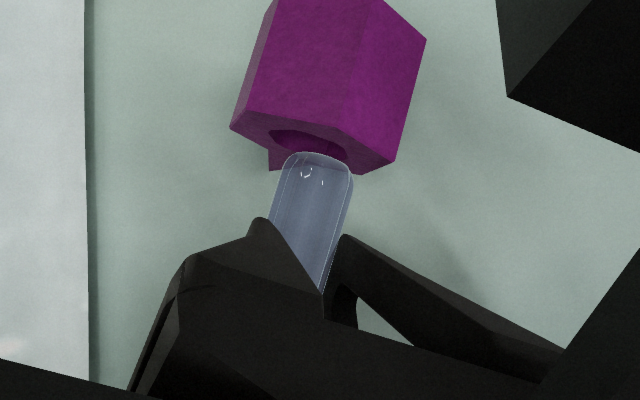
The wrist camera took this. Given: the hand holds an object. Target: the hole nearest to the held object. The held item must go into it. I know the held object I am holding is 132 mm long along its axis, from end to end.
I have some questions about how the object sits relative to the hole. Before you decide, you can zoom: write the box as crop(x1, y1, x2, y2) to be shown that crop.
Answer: crop(250, 100, 450, 300)
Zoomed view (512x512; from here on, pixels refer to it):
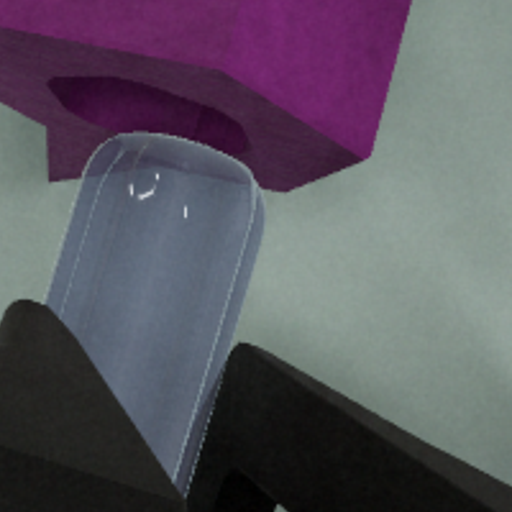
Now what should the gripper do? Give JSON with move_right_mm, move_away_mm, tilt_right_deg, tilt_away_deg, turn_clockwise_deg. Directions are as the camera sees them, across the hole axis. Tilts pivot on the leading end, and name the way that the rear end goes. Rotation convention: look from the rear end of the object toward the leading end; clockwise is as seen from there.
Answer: {"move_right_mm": -4.6, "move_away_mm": -2.9, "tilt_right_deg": 1, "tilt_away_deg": -1, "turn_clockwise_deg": 0}
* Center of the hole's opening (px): (150, 116)
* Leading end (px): (190, 147)
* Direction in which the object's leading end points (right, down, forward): [0.28, -0.94, 0.18]
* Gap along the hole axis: 1.2 mm
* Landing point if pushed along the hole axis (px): (193, 136)
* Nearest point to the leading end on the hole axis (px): (146, 127)
